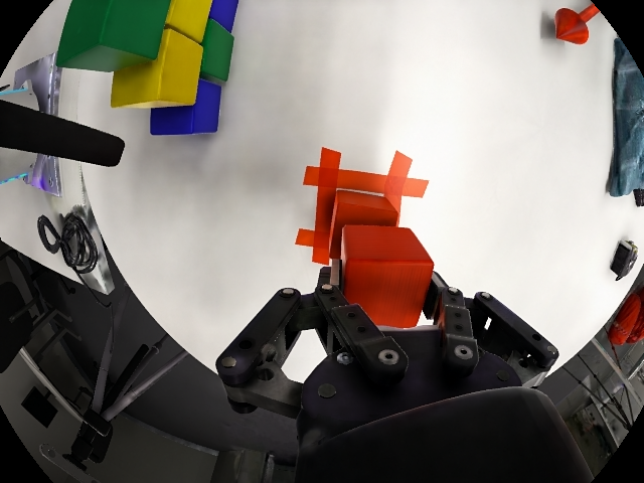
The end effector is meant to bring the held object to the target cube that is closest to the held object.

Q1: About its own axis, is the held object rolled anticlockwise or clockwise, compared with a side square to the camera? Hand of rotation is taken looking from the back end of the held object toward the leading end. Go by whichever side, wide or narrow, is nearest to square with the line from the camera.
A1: Clockwise
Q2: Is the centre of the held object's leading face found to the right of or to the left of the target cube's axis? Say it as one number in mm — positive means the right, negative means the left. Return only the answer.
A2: +4.3
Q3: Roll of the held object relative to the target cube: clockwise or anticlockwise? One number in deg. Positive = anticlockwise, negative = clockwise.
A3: +7
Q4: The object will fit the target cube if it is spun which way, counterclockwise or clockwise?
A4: clockwise
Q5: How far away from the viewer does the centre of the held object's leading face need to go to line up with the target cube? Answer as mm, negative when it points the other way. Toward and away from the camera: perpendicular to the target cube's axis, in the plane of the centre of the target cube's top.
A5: -9.4
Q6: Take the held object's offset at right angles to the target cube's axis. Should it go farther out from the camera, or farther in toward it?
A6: Farther in toward the camera, 9.4 mm.
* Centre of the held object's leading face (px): (374, 256)
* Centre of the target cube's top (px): (363, 236)
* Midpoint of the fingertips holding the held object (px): (377, 271)
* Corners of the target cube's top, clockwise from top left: (337, 202), (399, 212), (385, 267), (328, 259)
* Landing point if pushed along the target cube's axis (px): (371, 245)
